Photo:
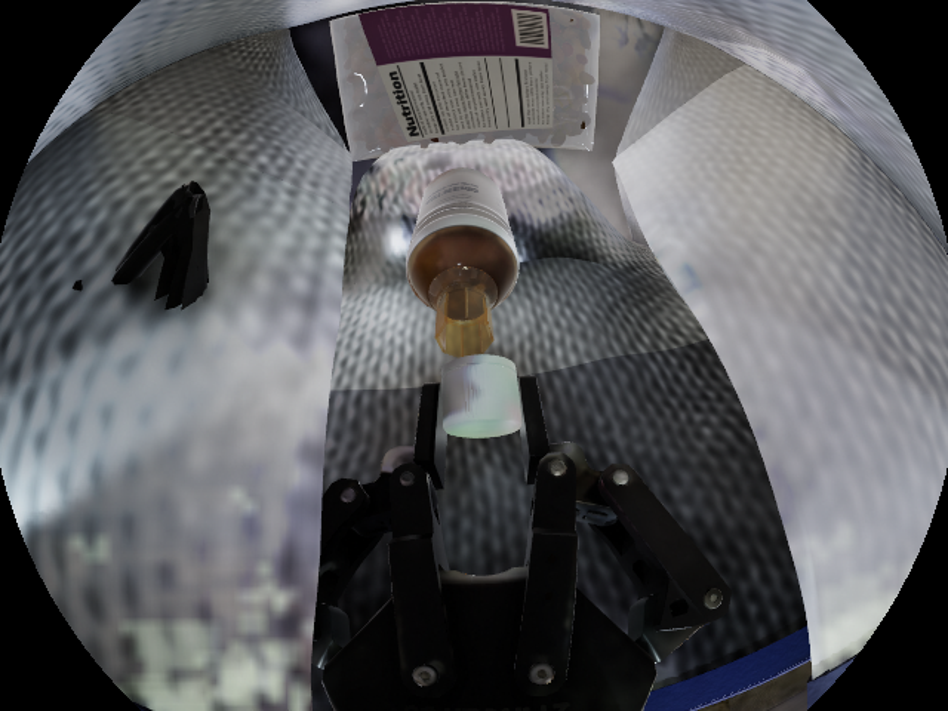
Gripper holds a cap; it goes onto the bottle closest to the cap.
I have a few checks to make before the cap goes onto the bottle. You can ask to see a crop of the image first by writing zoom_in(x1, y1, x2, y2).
zoom_in(380, 270, 590, 480)
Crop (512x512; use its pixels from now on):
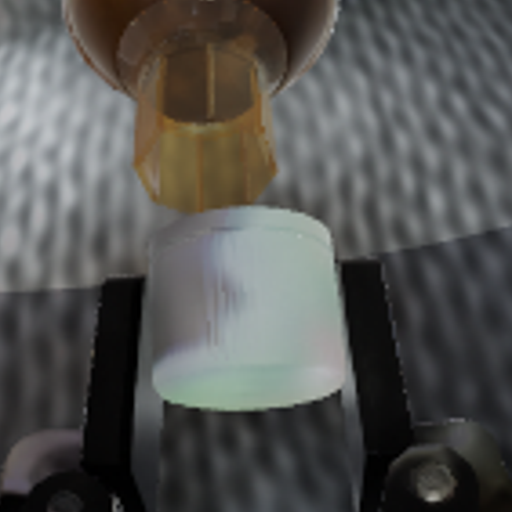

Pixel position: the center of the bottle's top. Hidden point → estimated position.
(205,169)

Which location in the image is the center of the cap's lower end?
(239,246)

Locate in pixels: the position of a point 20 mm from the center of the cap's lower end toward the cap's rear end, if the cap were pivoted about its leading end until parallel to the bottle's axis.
(244,347)

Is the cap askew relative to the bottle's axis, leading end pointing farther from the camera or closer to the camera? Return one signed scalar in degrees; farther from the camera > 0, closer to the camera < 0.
-18

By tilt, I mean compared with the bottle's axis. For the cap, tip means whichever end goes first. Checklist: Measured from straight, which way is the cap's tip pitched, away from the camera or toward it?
The tip is pitched 18° toward the camera.

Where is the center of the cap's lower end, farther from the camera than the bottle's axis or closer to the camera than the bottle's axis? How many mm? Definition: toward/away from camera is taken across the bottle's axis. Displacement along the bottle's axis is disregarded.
farther, 1.6 mm

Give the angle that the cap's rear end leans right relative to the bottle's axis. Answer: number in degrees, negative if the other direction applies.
0
